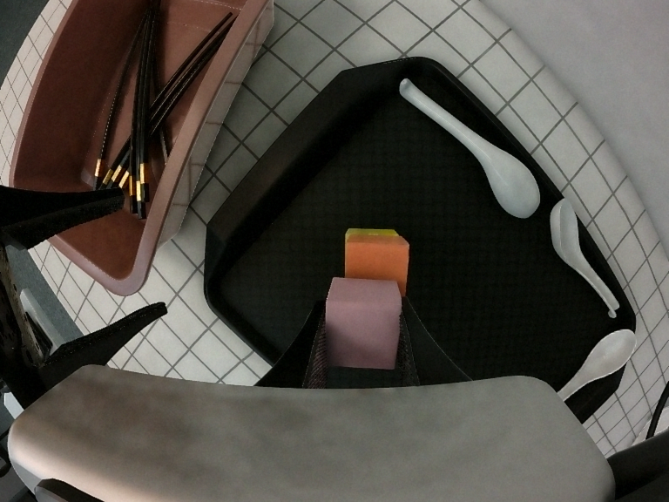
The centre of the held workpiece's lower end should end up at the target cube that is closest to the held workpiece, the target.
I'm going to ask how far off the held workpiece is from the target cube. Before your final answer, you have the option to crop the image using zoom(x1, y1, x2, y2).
zoom(290, 220, 470, 400)
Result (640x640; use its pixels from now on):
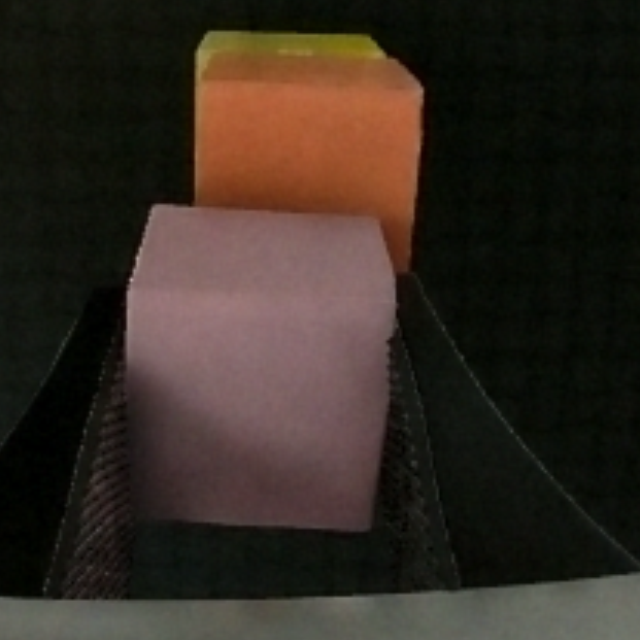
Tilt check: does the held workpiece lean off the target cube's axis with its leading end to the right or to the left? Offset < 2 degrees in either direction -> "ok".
ok
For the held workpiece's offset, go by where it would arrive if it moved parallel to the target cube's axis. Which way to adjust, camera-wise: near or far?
Near.
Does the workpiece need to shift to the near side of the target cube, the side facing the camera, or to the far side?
near
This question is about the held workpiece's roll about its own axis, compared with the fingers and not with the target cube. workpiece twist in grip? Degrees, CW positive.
+6.3°
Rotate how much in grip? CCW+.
+6.3°
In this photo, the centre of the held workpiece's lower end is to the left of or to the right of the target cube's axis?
left
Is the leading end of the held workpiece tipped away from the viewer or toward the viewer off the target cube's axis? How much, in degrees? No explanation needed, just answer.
toward, 3.9 degrees
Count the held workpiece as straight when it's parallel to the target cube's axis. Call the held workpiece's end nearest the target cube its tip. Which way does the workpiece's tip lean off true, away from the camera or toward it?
Toward
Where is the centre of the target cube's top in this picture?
(307, 194)
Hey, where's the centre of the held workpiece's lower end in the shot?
(257, 313)
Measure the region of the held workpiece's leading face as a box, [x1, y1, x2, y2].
[143, 202, 378, 415]
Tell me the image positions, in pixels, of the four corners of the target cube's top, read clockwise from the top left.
(196, 78), (424, 85), (411, 304), (192, 297)
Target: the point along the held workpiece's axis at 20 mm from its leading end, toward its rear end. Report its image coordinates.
(256, 371)
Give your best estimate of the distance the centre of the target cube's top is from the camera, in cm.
17.8 cm
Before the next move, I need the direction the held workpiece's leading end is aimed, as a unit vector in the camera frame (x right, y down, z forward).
[0.09, -0.23, 0.97]
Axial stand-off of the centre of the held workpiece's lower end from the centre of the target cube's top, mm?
Hard to tell from nearly end-on: probably 0 to 19 mm. A look from the side would help.
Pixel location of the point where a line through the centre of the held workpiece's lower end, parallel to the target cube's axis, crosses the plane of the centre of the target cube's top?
(258, 305)
